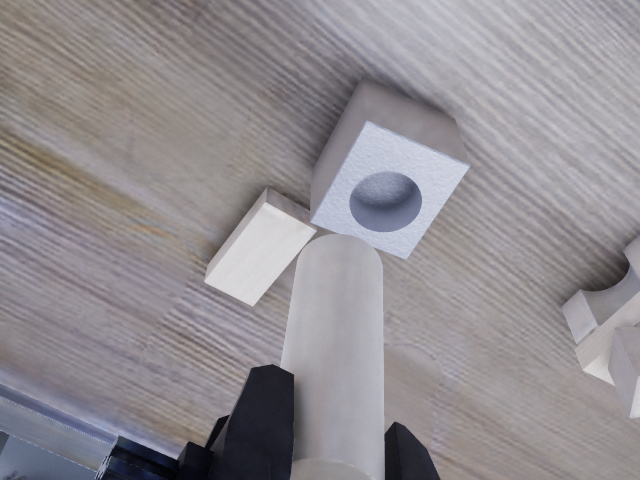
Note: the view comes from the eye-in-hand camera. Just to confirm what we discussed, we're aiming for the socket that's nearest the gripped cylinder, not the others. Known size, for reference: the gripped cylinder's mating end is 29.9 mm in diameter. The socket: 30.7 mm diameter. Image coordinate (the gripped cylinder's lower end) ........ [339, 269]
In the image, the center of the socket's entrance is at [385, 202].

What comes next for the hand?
Swing the gripped cylinder's back end 4° to the right, pivoting on its leading end. Shift the gripped cylinder 0.019 m to the right and 0.012 m further from the camera. Then guide it straight in.
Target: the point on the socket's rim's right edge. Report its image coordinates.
[422, 199]
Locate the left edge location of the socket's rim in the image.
[349, 205]
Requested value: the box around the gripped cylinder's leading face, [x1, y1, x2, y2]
[296, 233, 382, 302]
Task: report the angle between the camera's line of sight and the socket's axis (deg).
33°
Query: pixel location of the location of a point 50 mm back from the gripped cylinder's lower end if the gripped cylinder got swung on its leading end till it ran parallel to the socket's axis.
[341, 377]
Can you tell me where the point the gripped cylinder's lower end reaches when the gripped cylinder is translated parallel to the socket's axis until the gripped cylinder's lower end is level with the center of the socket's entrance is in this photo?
[337, 182]
